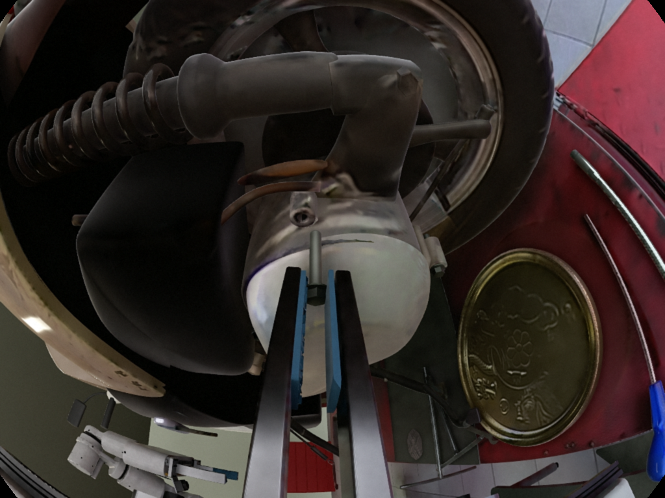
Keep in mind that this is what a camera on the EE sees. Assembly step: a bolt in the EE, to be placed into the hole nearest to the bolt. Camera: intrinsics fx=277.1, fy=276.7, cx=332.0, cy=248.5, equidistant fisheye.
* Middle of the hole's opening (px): (302, 218)
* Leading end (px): (315, 233)
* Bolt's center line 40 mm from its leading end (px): (316, 302)
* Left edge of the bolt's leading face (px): (309, 233)
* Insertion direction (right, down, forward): [-0.05, -0.77, 0.64]
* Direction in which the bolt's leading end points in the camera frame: [-0.04, -0.77, 0.64]
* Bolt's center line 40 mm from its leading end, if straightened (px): (316, 302)
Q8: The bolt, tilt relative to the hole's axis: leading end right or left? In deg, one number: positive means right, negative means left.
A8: 0
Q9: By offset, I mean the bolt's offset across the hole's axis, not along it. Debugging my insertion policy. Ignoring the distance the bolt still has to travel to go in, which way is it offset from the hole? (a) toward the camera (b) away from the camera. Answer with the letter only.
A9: a
